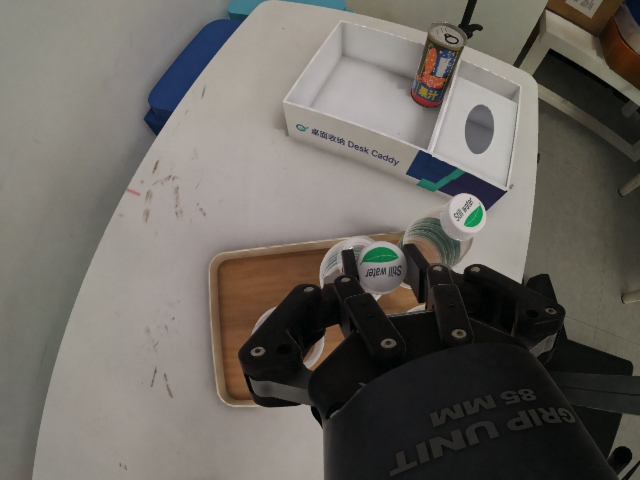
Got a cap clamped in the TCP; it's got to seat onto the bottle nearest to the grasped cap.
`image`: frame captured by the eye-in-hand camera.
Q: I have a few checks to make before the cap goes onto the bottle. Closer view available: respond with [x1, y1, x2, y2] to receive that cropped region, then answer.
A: [330, 220, 450, 340]
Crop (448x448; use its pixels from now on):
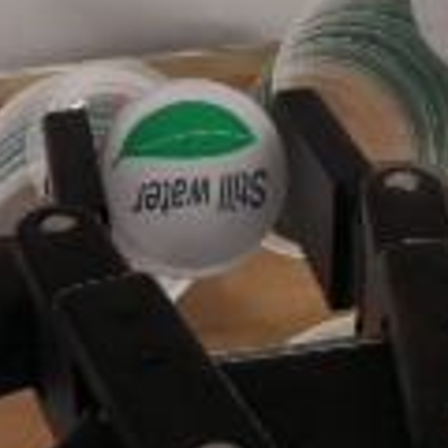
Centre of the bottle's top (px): (117,126)
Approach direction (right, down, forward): [0.03, 0.29, 0.96]
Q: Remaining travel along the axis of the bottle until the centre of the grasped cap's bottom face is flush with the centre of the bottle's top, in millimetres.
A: Can't tell exactly from this far: probably 0 to 23 mm. A closer look would settle it.
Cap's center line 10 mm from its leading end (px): (190,177)
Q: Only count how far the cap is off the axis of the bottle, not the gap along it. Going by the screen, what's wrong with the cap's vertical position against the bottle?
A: It's low
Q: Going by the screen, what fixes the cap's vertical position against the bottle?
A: Bring it higher
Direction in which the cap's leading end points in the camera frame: [0.06, 0.25, 0.97]
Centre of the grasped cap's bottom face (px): (183,186)
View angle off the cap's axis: 11°
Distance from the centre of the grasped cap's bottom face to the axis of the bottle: 16 mm
